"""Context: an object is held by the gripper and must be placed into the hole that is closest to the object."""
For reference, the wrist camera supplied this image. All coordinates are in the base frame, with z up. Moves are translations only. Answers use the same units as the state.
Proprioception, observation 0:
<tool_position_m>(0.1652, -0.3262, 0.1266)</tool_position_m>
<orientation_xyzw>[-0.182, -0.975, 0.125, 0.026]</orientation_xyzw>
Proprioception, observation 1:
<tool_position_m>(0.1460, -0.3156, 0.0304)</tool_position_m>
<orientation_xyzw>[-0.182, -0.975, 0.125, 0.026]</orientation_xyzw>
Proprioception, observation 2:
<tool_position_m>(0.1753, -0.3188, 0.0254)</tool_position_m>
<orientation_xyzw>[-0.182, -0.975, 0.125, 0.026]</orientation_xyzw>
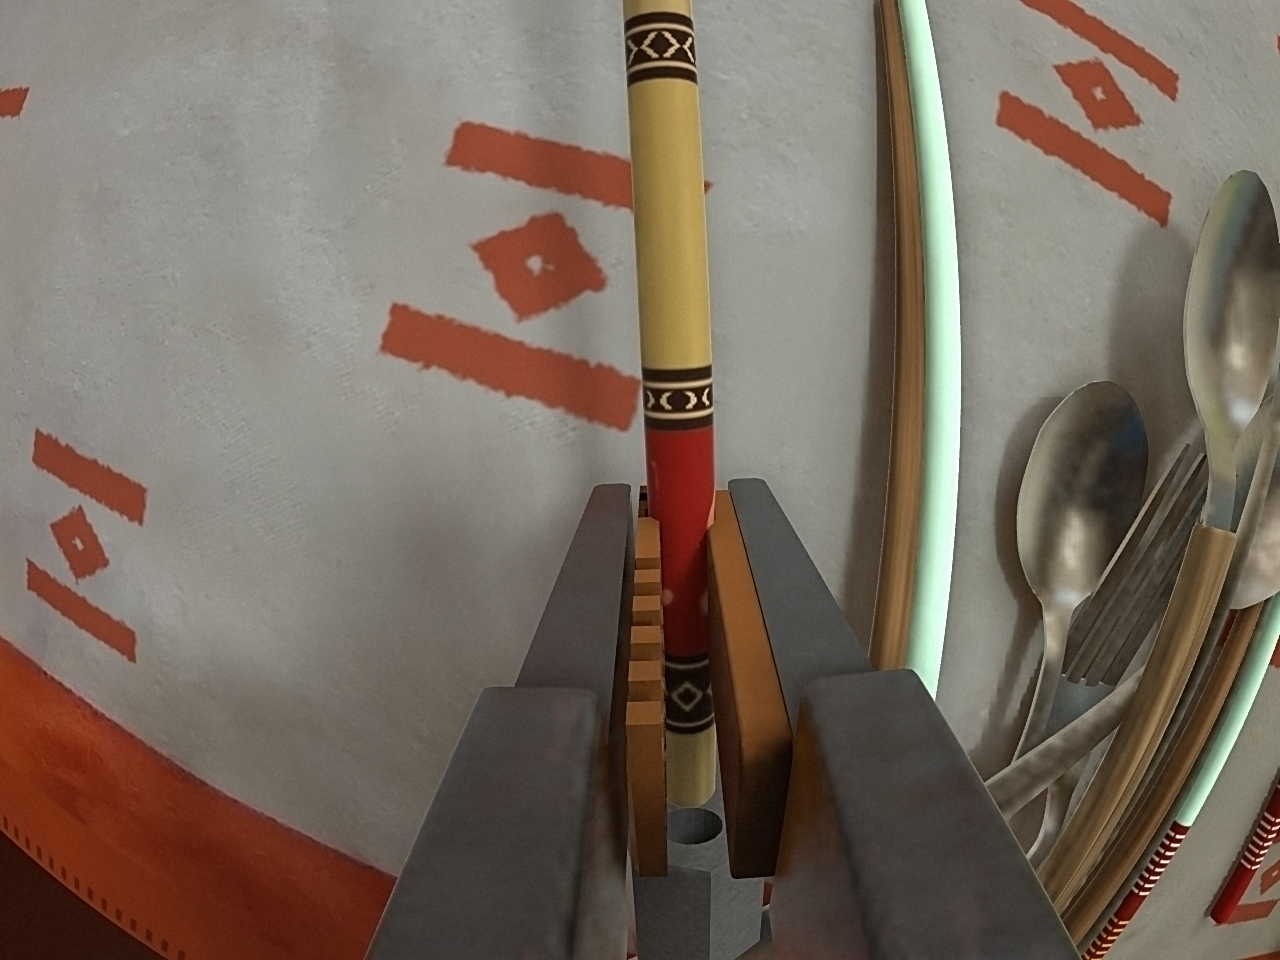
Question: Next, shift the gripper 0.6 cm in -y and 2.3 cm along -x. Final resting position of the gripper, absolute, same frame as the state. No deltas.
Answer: (0.1523, -0.3248, 0.0254)

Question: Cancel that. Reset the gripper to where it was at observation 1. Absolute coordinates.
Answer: (0.1460, -0.3156, 0.0304)
